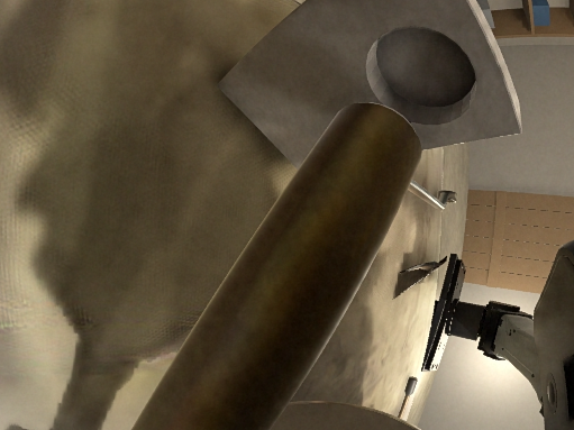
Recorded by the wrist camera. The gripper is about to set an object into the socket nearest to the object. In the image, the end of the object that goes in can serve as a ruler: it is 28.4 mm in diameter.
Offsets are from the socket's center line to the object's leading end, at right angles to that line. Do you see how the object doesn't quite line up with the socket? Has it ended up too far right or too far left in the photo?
It's ended up too far left.
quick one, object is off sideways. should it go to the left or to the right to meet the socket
to the right
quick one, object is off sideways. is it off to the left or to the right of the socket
to the left
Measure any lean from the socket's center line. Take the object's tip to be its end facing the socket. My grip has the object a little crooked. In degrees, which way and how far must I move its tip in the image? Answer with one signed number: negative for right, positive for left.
2.3°
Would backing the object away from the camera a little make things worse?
Yes
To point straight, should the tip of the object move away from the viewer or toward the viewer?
away
